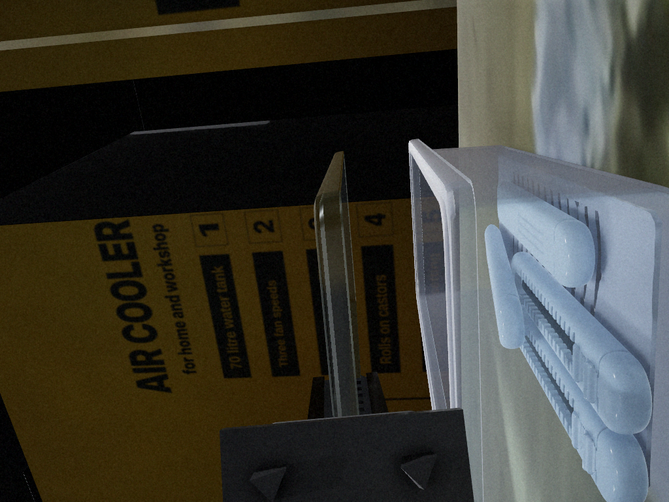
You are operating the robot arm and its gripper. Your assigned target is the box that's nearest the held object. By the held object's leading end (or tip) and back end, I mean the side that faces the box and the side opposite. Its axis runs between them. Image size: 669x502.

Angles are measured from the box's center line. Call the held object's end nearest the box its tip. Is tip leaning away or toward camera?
away
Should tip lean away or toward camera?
toward
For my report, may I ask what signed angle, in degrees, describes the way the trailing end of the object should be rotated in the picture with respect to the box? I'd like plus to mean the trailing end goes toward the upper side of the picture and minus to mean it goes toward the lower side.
+2°
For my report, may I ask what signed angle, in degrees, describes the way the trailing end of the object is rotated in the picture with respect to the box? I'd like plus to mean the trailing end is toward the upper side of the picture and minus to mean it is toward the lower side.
-2°
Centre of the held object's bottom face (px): (352, 274)
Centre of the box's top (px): (422, 272)
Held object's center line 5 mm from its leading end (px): (342, 275)
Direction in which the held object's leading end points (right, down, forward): [1.00, -0.08, -0.04]
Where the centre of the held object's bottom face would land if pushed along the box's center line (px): (422, 270)
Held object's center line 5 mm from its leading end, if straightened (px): (342, 275)
